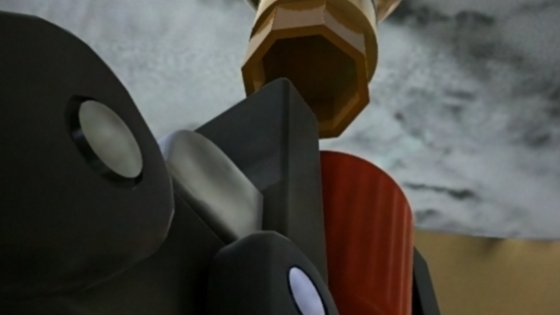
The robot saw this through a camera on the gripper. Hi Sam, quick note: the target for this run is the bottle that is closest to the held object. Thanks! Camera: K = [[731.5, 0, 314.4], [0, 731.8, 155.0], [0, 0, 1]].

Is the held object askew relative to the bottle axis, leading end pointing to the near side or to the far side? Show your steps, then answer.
If it were straight, the held object would be seen about 35° from end-on
It's seen about 37° from end-on
Its tail end leans 37 - 35 = 2° to the far side, so its leading end points to the near side
Answer: Near side
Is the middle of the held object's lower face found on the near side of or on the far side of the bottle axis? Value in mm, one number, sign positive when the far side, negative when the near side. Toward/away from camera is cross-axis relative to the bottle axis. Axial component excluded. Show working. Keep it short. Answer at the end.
Leading end at (323, 228), bottle at (306, 86)
Gap along the axis ≈ 20.1 mm
Pushed straight on, it lands at (326, 151)
Its miss has a component of 63.8 px to the far side
Scale that way ≈ 6.13 px/mm
Offset = 63.8 / 6.13 = 10.4 mm
Answer: +10.4
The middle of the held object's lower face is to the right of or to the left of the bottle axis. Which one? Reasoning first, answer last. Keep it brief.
Leading end at (323, 228), bottle at (306, 86)
Gap along the axis ≈ 20.1 mm
Pushed straight on, it lands at (326, 151)
Its miss has a component of 24.3 px right
Scale that way ≈ 6.83 px/mm
Offset = 24.3 / 6.83 = 3.6 mm
Answer: Right
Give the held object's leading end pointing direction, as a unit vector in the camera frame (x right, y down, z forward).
[0.06, -0.52, 0.85]
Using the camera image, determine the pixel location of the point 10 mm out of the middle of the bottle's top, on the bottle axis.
(302, 117)
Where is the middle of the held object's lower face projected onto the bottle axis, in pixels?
(298, 154)
